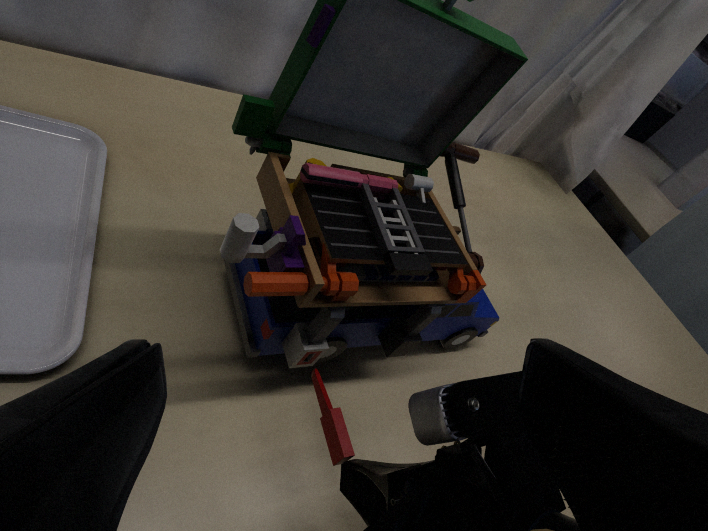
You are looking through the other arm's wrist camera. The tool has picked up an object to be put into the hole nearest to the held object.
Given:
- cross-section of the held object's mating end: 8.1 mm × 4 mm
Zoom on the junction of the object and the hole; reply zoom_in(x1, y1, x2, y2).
zoom_in(280, 320, 380, 420)
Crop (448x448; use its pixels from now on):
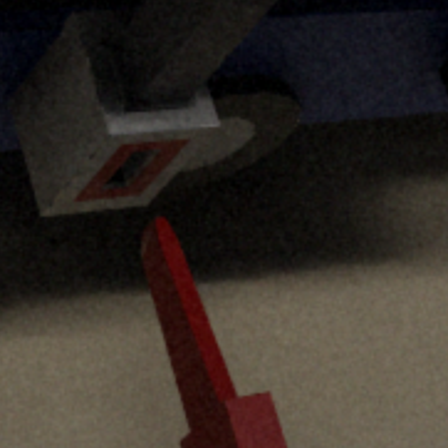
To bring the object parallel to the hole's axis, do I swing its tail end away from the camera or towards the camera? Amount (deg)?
0°
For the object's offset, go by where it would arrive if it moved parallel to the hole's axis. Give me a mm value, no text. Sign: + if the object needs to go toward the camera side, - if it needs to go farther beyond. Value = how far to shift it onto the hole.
9
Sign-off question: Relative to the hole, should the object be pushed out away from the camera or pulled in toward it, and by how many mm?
In toward the camera, 9 mm
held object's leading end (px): [153, 224]
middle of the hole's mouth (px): [131, 170]
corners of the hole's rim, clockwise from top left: [135, 152], [160, 150], [127, 187], [102, 189]
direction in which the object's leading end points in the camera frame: [-0.31, -0.80, 0.51]
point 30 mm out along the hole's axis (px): [179, 332]
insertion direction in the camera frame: [-0.32, -0.80, 0.51]
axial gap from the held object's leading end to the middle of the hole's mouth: 7 mm
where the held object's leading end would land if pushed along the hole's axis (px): [141, 186]
